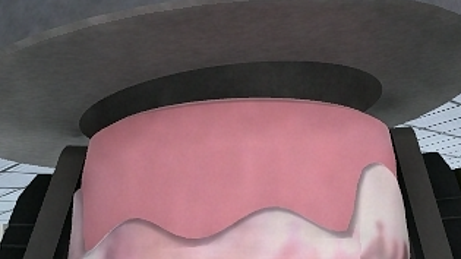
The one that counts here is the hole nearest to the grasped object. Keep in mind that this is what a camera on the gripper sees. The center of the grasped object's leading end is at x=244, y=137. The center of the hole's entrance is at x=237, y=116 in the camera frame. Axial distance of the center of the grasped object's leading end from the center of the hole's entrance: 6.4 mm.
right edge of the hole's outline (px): x=379, y=98
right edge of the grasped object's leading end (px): x=381, y=131
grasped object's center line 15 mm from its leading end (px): x=245, y=207
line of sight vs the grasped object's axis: 76°
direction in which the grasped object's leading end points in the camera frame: [-0.07, -0.92, 0.39]
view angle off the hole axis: 74°
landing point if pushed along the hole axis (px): x=240, y=110
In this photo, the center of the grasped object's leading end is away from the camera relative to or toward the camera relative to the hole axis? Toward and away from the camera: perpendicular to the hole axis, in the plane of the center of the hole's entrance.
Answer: toward
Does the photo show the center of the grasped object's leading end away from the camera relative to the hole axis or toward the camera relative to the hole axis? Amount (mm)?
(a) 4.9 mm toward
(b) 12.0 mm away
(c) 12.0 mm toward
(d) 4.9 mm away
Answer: a
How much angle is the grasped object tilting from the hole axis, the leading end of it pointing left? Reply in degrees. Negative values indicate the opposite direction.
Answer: -5
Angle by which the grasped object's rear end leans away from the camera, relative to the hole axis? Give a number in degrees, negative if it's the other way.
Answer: -1
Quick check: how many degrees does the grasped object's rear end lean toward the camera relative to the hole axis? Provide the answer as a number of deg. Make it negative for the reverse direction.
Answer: 1
